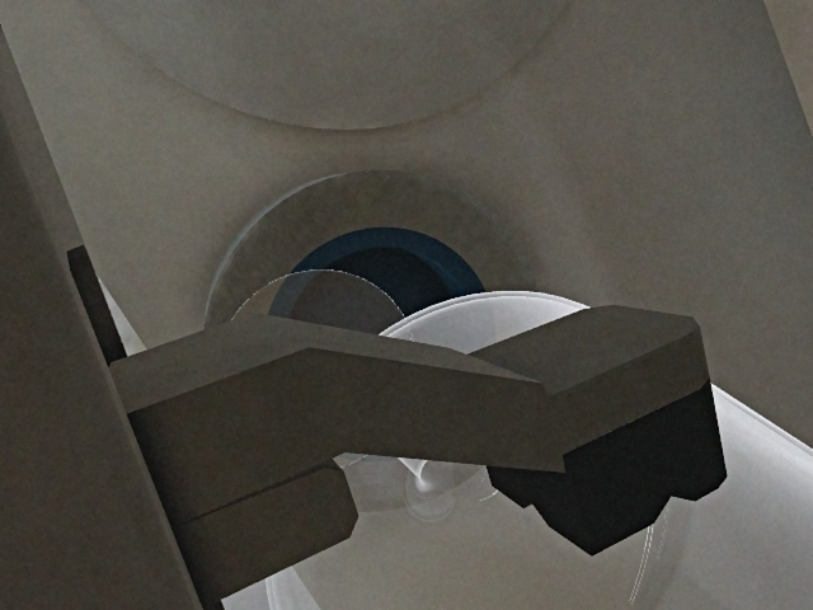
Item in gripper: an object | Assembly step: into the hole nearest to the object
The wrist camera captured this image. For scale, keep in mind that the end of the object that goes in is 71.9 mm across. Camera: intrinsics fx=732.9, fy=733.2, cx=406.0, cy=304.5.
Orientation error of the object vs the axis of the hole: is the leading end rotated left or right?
Left

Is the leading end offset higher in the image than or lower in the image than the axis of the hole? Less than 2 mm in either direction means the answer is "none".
Lower

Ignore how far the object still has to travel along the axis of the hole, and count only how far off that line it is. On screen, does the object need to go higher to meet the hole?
Yes

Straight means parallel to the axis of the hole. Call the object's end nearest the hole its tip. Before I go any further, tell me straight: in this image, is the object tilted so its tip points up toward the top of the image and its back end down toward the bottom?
No

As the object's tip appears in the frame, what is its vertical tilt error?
Tip tilted down

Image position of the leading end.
(319, 371)

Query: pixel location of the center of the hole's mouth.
(384, 347)

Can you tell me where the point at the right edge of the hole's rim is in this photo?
(478, 342)

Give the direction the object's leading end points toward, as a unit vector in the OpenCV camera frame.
[-0.34, -0.11, 0.93]

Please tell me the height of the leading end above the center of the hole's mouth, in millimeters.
3.7 mm

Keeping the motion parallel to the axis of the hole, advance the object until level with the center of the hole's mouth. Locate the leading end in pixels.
(318, 369)
